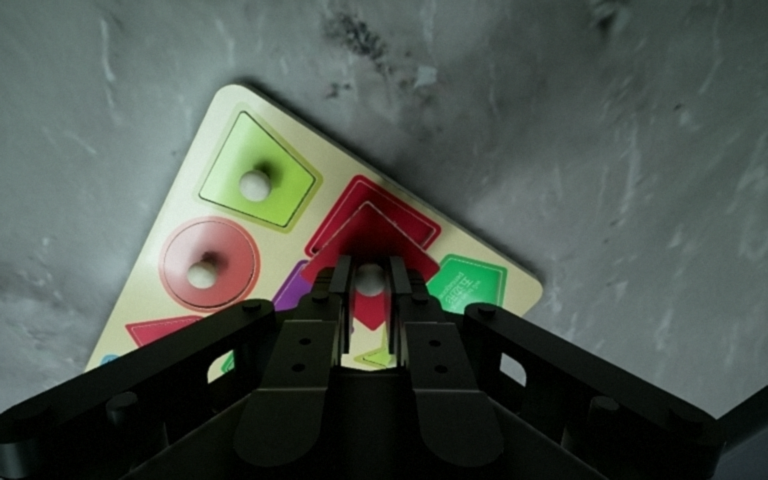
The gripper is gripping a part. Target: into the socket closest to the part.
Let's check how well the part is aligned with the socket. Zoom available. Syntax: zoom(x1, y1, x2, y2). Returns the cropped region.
zoom(270, 150, 500, 380)
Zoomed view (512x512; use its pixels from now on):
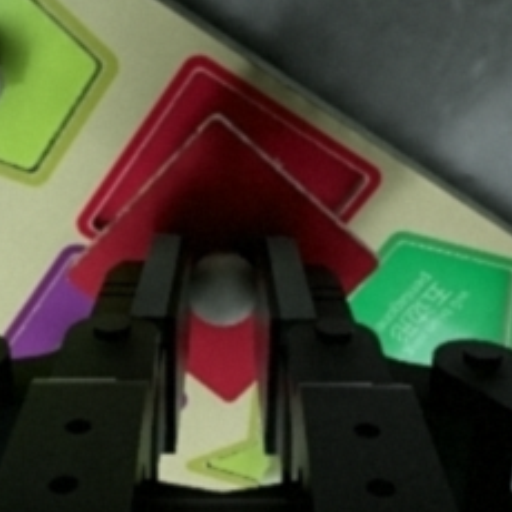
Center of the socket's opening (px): [227, 202]
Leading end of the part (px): [223, 263]
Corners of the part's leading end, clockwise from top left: [216, 109], [381, 256], [230, 397], [65, 269]
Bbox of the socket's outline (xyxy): [87, 66, 370, 318]
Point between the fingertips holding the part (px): [222, 302]
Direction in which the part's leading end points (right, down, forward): [-0.03, -0.36, 0.93]
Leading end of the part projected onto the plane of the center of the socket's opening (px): [224, 203]
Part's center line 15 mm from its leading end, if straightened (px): [222, 308]
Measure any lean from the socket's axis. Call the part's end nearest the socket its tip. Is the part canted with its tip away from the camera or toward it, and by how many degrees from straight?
Tip away from the camera, 6°
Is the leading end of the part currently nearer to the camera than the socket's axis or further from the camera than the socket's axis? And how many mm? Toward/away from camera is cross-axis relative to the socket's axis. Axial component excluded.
Further, 0.3 mm
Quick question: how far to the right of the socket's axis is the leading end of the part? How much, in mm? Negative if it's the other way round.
-0.6
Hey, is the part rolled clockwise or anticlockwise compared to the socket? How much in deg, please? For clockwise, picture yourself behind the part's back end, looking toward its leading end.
Clockwise, 8 degrees
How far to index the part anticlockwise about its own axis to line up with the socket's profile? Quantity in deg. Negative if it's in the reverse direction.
8
